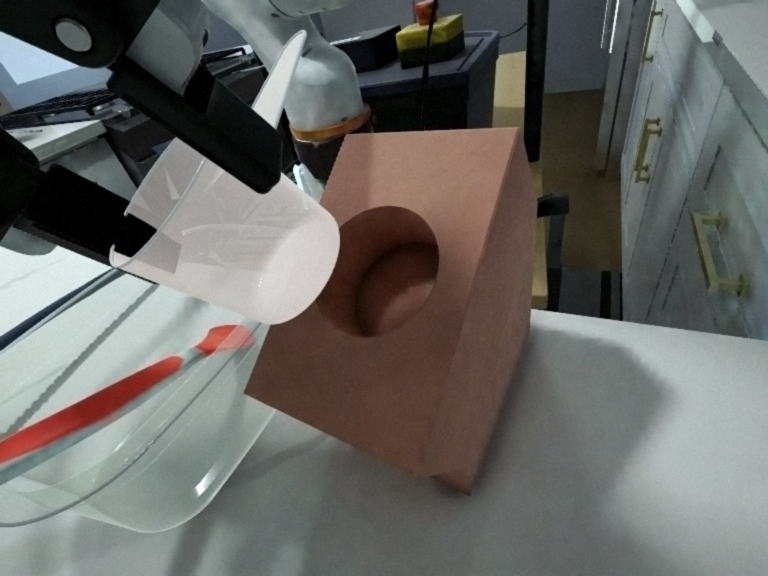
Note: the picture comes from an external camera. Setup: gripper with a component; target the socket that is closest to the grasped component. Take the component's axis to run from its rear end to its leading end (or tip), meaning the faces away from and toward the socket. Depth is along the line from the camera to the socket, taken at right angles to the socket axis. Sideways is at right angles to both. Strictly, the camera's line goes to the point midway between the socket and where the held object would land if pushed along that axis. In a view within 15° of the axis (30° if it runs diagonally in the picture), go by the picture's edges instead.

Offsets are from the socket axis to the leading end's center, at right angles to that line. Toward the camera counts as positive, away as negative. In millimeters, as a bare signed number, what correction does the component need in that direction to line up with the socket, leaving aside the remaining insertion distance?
22
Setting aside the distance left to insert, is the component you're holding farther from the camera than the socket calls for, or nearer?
Farther
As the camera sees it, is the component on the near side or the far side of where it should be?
the far side
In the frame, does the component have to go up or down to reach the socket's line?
It has to go up in the frame.
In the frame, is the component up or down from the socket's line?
It's down from the line in the frame.
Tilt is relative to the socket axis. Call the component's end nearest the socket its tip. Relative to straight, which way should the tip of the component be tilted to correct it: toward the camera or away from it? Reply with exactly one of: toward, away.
away
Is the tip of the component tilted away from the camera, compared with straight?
No
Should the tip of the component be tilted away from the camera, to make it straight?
Yes
